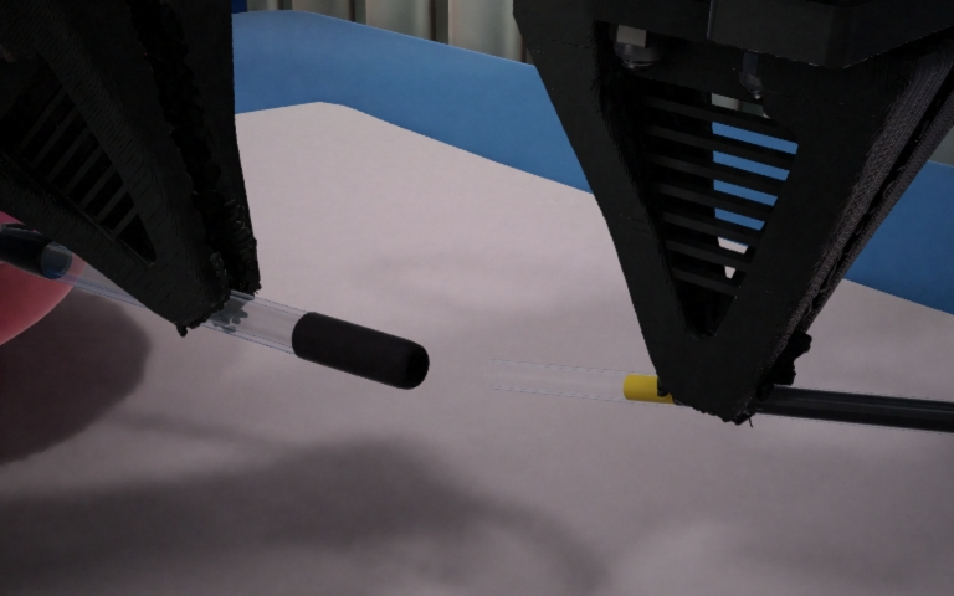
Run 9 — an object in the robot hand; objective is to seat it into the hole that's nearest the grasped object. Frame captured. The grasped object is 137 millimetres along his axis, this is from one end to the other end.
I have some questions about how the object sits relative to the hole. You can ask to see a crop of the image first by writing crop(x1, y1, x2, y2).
crop(320, 240, 630, 550)
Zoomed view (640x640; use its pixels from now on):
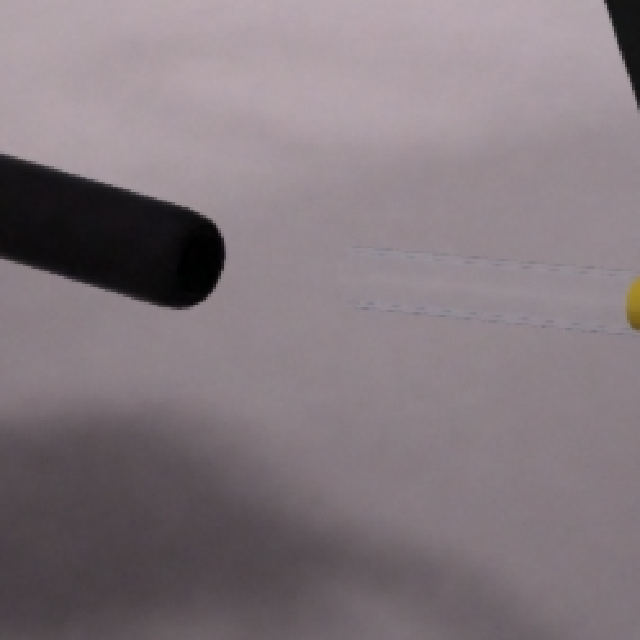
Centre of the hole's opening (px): (197, 264)
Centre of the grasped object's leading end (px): (351, 276)
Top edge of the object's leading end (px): (356, 246)
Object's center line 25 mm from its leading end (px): (581, 298)
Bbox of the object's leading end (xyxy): [333, 246, 369, 306]
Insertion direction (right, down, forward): [-0.79, -0.25, 0.55]
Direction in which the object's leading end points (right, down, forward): [-0.80, -0.05, 0.59]
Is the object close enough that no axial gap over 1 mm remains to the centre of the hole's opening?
No
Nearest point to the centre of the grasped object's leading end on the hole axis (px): (298, 299)
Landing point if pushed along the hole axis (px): (250, 242)
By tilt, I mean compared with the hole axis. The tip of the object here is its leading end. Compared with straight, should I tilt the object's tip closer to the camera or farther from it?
Closer to the camera.
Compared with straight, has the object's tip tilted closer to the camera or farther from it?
Farther from the camera.
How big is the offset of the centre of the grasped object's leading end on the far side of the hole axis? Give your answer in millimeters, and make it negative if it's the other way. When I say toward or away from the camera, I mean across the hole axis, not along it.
7
